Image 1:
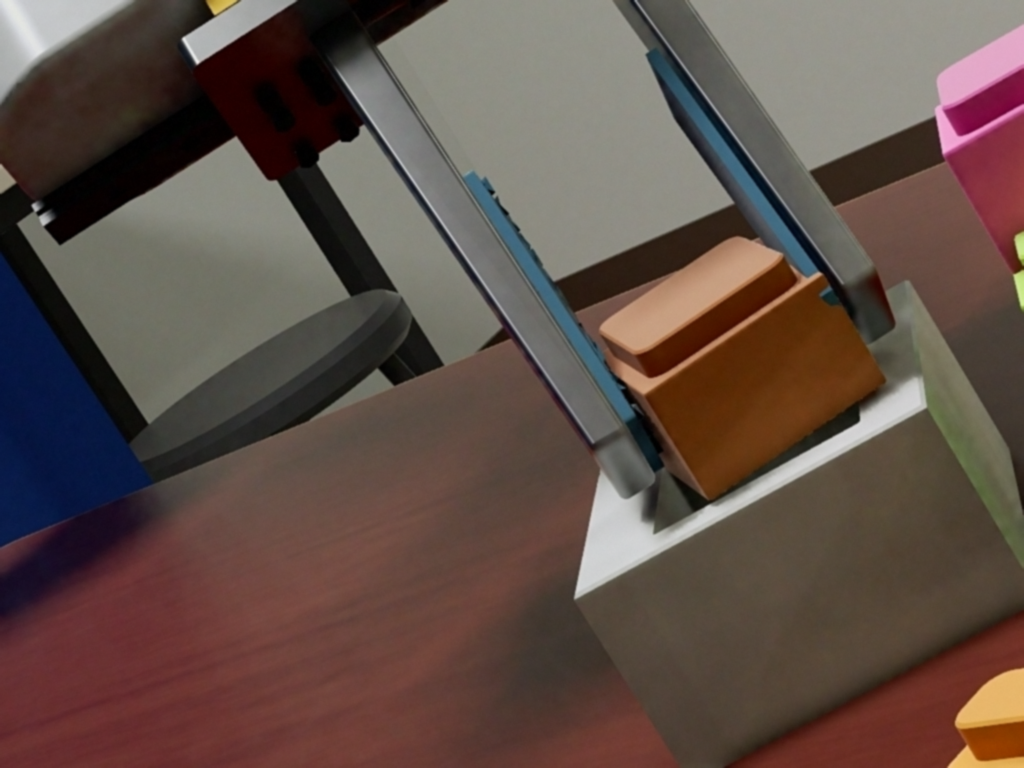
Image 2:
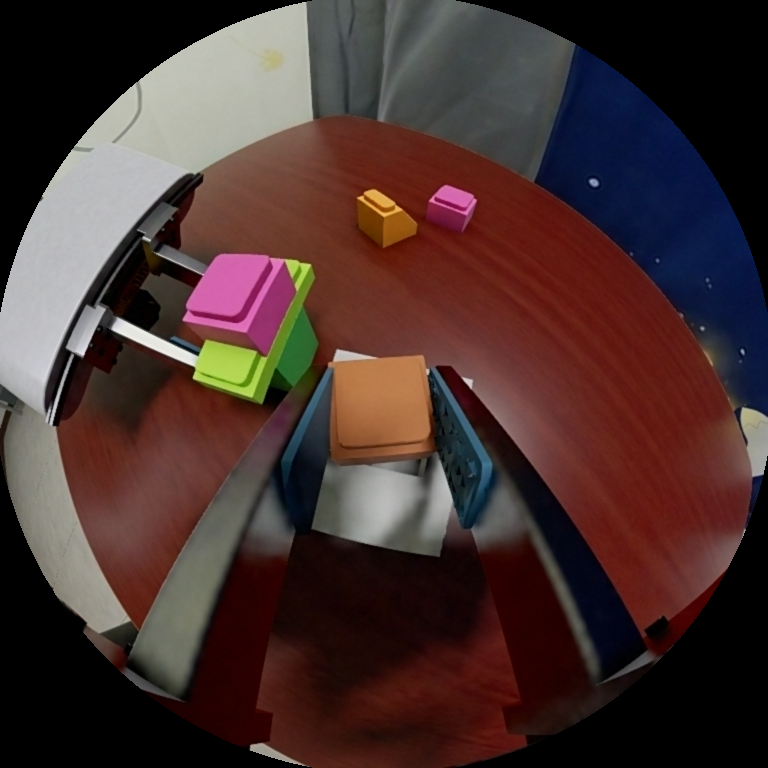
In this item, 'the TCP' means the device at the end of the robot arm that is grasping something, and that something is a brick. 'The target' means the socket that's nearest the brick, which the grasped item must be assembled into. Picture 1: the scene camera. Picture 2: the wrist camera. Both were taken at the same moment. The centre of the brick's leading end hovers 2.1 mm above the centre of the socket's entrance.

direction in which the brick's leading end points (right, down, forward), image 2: [-0.03, 0.39, 0.92]
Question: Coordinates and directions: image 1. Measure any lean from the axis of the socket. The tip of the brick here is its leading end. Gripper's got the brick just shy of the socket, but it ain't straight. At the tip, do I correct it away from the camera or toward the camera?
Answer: Toward
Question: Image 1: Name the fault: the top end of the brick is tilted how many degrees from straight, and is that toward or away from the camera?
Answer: 4 degrees toward the camera
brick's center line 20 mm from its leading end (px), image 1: [700, 313]
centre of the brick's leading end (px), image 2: [379, 420]
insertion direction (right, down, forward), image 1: [0.52, 0.83, 0.20]
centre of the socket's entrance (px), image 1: [757, 443]
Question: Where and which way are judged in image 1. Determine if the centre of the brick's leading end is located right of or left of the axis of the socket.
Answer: right
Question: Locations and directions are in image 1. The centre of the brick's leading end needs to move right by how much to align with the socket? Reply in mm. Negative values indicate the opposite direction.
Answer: -3.0
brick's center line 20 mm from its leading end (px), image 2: [380, 403]
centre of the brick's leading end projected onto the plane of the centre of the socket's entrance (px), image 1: [774, 433]
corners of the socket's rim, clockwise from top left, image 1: [662, 462], [856, 356], [860, 422], [652, 535]
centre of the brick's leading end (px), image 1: [767, 422]
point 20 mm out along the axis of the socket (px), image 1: [689, 332]
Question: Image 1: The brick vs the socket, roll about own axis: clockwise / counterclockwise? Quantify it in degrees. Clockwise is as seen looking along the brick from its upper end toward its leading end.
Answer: counterclockwise, 19°
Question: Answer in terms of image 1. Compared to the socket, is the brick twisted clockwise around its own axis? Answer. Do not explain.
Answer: no
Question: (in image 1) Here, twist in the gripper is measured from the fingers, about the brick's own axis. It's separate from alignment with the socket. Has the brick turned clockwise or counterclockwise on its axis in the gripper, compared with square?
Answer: counterclockwise
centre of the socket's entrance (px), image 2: [387, 422]
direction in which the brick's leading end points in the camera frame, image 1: [0.52, 0.82, 0.26]
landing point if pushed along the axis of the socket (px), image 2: [379, 421]
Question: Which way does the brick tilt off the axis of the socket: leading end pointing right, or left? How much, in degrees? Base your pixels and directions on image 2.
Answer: 0°
